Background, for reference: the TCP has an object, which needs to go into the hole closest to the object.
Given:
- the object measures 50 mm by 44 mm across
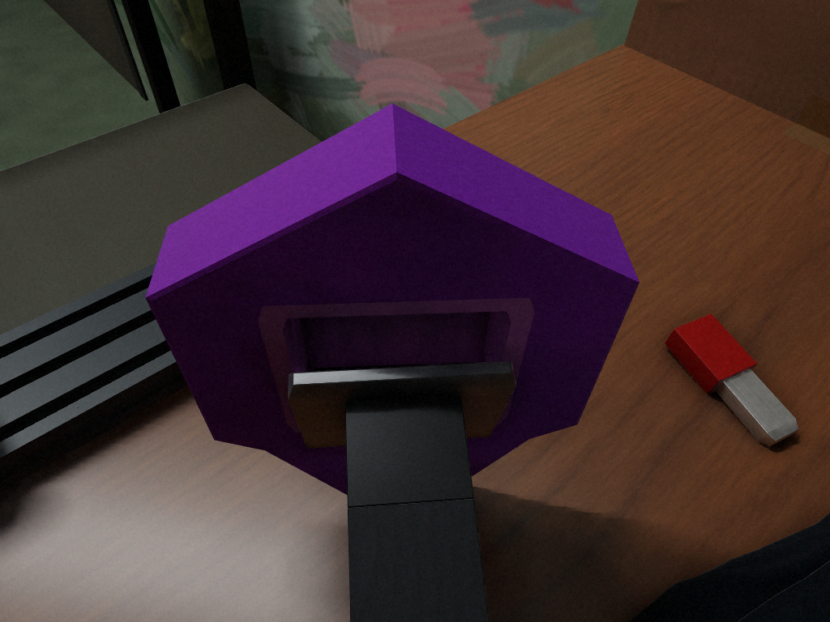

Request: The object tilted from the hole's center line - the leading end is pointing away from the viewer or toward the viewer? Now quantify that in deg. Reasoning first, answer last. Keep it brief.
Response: If it were straight, the object would be seen about 58° from end-on
It's seen about 69° from end-on
Its tail end leans 69 - 58 = 11° away from the viewer, so its leading end points toward the viewer
So: toward, 11 deg
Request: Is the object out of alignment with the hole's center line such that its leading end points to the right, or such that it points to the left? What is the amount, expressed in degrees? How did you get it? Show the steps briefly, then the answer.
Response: Leading end at (400, 397)
30 mm back along its center line: (409, 522)
If it were straight, that would be at (405, 515)
The difference has a component of 3.0 px to the right
At about 4.54 px/mm, that's 3.0 / 4.54 = 0.7 mm
Its tail end leans asin(0.7 / 30) = 1° that way, so its leading end points to the left
So: left, 1 deg
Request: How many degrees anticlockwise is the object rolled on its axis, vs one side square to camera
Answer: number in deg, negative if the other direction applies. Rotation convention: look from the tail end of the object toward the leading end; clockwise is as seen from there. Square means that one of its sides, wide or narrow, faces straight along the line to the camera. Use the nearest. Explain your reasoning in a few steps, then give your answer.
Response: Across its leading end, its midline runs from (298, 403) to (498, 391)
Square to the camera, that would run from (299, 405) to (499, 389)
So it's rolled about 3° clockwise
So: -3
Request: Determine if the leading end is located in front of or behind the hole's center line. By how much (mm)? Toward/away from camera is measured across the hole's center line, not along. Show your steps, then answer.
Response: Leading end at (400, 397), hole at (398, 373)
Gap along the axis ≈ 4.3 mm
Pushed straight in, it lands at (399, 382)
Its miss has a component of 9.0 px away from the viewer
Scale that way ≈ 2.25 px/mm
Offset = 9.0 / 2.25 = 4.0 mm
So: behind, 4.0 mm
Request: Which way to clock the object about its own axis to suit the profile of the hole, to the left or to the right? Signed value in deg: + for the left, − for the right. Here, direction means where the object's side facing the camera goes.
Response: 1
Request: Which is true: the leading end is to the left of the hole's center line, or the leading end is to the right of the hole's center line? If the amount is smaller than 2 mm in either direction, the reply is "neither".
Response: neither
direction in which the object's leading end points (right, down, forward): [-0.08, -0.87, 0.49]
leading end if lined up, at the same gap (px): (398, 388)
